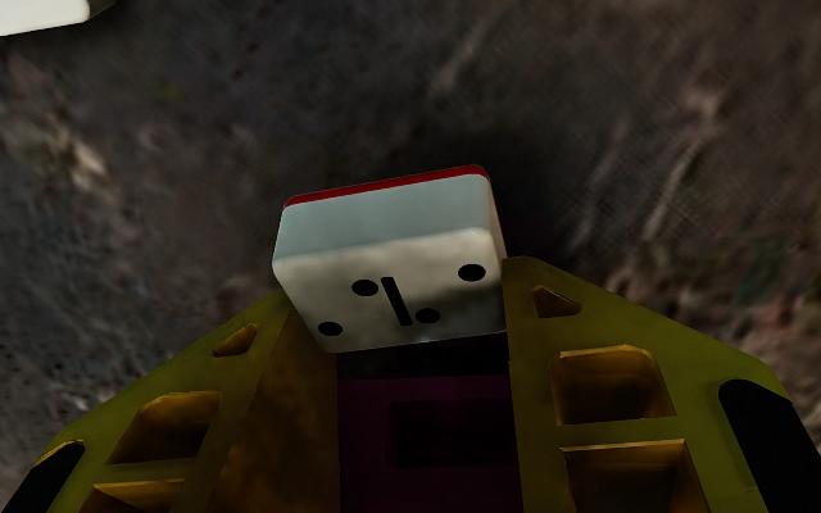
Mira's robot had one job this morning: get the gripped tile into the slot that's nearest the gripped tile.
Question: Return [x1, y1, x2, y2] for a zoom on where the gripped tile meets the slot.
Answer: [290, 90, 700, 500]
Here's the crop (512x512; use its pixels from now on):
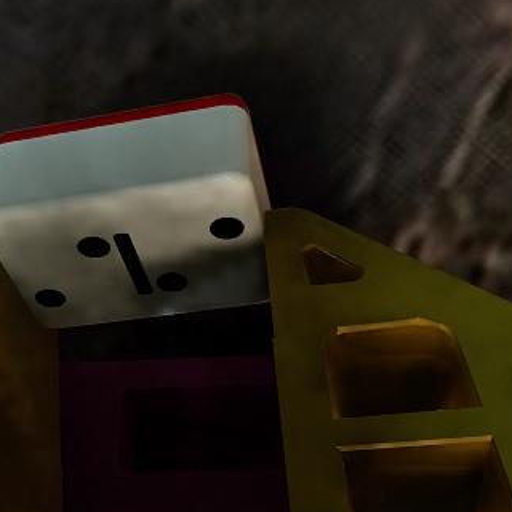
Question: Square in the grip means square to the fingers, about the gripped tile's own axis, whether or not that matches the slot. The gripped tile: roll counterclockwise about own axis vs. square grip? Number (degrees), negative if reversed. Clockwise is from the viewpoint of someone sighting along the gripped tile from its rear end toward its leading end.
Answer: 0
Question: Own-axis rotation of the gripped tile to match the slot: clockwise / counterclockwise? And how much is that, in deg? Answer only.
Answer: 0 deg
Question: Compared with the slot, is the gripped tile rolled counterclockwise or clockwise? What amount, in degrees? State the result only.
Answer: 0 deg
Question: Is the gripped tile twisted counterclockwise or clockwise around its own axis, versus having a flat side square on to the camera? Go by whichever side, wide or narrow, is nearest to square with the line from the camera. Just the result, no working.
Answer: clockwise
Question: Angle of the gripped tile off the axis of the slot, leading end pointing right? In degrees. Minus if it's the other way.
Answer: +7
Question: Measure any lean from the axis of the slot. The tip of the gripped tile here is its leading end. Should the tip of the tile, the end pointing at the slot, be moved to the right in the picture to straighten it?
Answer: No
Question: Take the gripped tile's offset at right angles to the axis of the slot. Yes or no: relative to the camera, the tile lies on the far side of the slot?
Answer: Yes
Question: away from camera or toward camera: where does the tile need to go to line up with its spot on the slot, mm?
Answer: toward camera, 0.8 mm
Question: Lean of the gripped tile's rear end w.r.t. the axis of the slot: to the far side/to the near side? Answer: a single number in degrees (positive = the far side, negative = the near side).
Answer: -2
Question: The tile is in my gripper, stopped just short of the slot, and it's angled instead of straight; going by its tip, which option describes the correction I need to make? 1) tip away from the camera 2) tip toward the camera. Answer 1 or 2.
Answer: 2
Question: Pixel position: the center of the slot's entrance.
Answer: (216, 426)
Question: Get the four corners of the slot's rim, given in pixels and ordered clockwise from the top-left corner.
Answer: (122, 389), (312, 382), (321, 467), (116, 471)
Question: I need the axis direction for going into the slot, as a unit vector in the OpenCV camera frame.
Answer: [0.13, 0.69, 0.71]
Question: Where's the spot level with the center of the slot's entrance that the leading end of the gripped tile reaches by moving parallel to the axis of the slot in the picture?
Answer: (189, 426)
